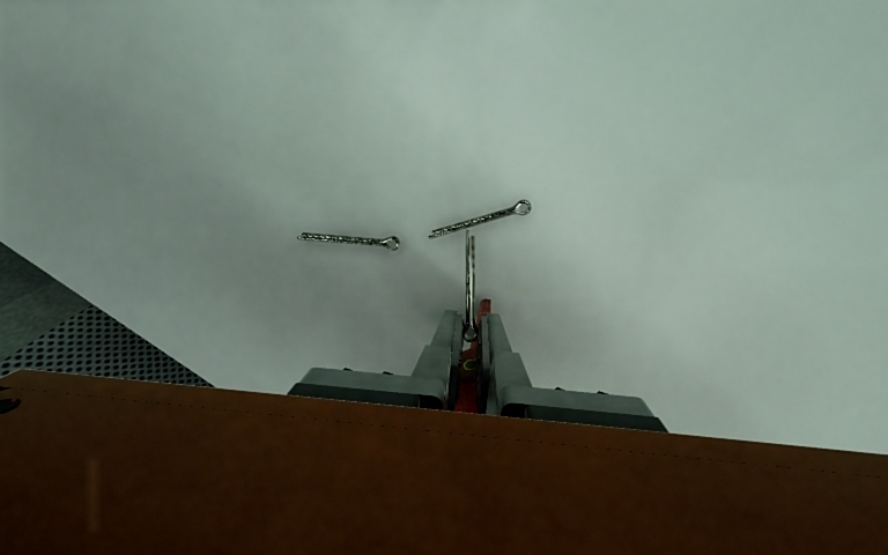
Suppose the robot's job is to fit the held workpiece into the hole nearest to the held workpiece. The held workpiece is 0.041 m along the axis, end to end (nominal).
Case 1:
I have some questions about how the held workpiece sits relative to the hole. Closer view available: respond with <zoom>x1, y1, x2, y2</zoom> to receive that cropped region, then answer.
<zoom>420, 220, 580, 380</zoom>
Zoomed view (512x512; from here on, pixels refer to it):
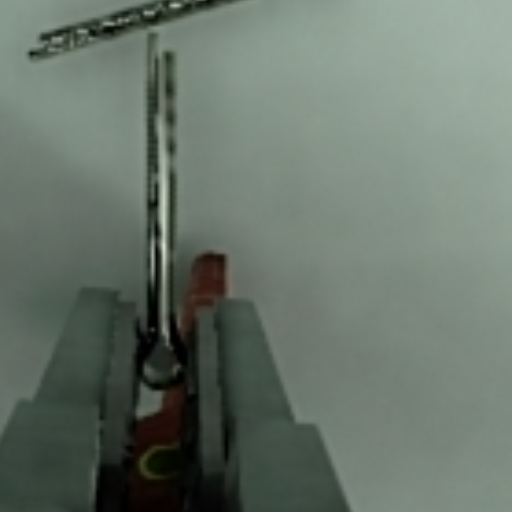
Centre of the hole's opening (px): (186, 458)
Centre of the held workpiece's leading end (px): (161, 389)
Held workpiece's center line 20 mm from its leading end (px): (161, 220)
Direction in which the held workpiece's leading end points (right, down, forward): [0.02, 0.96, 0.27]
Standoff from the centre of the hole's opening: 10 mm
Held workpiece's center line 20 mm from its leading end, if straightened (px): (131, 222)
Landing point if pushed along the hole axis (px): (176, 469)

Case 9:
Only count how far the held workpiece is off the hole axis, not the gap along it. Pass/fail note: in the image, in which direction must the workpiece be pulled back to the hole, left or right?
Right

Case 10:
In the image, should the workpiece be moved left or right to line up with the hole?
Right

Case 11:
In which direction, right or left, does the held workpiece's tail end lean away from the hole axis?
Right

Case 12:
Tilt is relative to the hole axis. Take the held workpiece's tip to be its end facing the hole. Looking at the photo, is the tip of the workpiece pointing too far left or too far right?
It's pointing too far left.

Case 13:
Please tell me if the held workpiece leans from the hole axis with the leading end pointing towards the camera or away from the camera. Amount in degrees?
1° away

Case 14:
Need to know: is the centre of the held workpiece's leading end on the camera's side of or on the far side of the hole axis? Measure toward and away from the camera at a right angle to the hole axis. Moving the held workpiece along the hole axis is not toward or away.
Camera's side

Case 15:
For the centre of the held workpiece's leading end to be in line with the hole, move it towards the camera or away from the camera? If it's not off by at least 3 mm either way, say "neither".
neither
